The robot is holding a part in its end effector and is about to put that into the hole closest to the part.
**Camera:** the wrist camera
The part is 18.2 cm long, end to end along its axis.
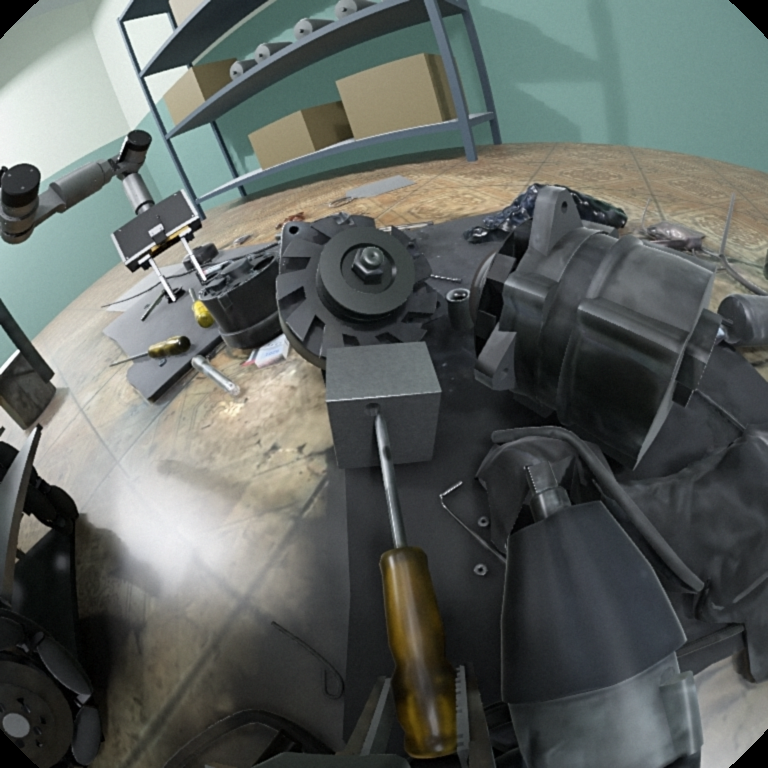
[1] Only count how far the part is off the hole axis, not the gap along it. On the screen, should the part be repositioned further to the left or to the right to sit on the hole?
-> It should be repositioned further to the left.

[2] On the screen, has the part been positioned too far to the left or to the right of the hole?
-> It has been positioned too far to the right.

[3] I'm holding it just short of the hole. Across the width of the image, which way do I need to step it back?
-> To the left.

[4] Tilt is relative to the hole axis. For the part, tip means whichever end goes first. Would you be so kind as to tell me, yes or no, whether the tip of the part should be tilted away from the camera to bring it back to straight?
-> Yes

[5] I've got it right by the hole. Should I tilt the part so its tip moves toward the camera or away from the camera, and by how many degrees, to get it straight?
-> Tip away from the camera, 4°

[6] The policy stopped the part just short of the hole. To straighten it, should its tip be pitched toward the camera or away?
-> Its tip should be pitched away from the camera.
